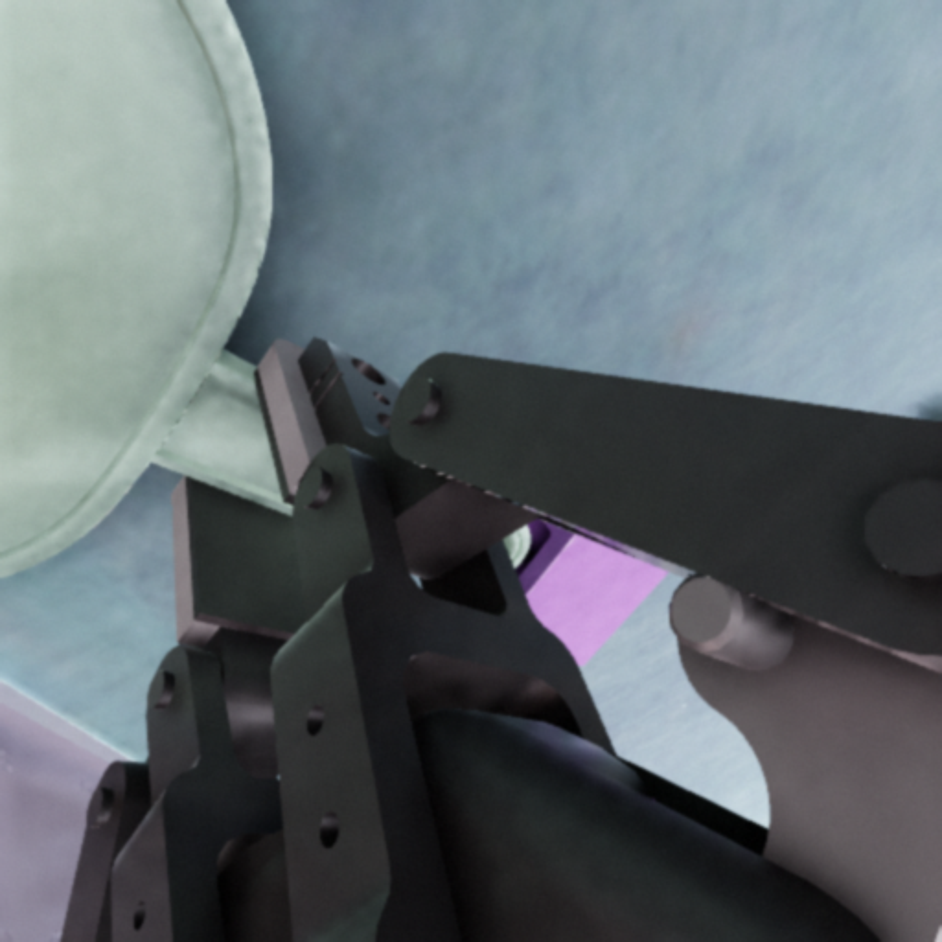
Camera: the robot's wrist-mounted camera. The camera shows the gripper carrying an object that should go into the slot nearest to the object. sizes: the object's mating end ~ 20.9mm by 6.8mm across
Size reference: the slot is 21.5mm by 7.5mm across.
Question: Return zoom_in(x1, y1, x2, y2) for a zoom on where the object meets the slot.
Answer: zoom_in(430, 460, 620, 650)
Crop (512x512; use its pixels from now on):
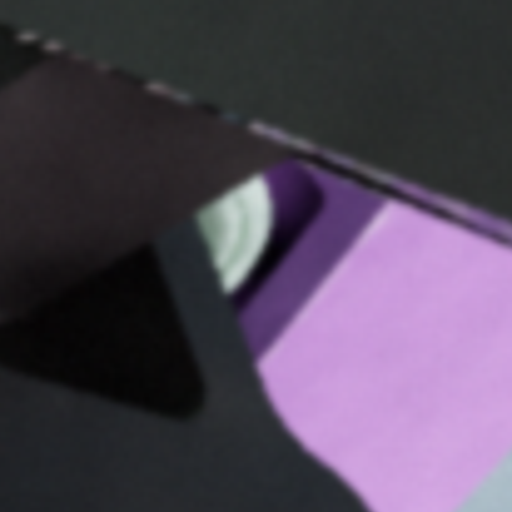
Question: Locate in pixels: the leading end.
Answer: [229, 257]
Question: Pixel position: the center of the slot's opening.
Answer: [237, 260]
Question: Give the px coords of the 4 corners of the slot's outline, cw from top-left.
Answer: [288, 138], [329, 200], [188, 380], [154, 316]
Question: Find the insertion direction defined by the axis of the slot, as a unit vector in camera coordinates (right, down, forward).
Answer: [0.77, 0.19, 0.61]
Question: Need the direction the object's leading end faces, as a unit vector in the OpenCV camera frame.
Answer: [0.74, 0.39, 0.56]
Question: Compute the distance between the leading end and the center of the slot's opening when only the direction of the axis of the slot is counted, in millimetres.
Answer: 1
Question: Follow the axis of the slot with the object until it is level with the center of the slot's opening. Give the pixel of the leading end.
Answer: [241, 259]
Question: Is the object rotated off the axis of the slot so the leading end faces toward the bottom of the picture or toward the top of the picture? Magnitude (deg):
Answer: 12° down
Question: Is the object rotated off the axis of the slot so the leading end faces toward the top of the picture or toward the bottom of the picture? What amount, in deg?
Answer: 12° down
